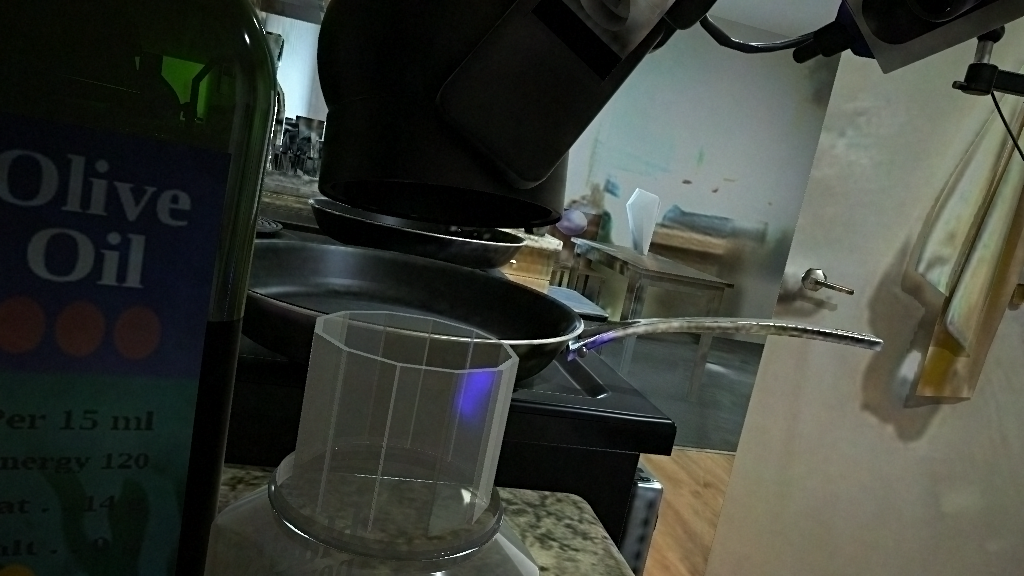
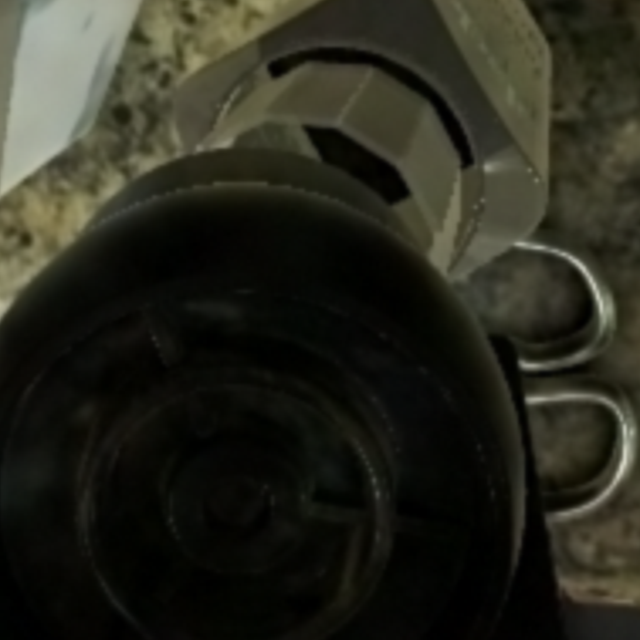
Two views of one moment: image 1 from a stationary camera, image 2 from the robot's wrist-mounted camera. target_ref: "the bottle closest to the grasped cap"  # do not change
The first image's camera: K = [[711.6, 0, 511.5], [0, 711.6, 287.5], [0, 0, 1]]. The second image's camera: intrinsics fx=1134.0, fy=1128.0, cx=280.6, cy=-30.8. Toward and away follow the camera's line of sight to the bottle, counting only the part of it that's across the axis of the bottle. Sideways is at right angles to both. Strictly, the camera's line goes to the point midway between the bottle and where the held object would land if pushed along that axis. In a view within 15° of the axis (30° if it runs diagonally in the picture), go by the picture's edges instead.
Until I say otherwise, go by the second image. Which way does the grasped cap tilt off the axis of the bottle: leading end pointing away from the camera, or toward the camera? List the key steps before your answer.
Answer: Leading end at [246, 338]
30 mm back along its center line: [238, 479]
If it were straight, that would be at [162, 485]
The difference has a component of 39.8 px toward the camera
At about 9.28 px/mm, that's 39.8 / 9.28 = 4.3 mm
Its rear end leans asin(4.3 / 30) = 8° that way, so its leading end points away from the camera
Answer: Away
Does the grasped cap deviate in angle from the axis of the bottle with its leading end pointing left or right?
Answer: Left
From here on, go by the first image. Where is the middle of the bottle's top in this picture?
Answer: [418, 338]
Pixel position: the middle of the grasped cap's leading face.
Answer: [442, 208]
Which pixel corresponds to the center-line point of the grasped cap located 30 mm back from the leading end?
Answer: [458, 58]
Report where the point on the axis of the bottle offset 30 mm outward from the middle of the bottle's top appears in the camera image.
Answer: [445, 190]
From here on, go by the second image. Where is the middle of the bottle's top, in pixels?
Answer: [298, 252]
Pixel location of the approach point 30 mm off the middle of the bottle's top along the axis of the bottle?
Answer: [241, 351]
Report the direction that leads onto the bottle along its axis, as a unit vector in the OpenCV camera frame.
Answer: [0.23, -0.15, 0.96]
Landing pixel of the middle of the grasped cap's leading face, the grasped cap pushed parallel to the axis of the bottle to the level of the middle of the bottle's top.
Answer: [295, 252]
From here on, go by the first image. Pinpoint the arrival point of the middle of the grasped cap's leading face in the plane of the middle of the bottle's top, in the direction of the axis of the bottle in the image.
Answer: [418, 338]
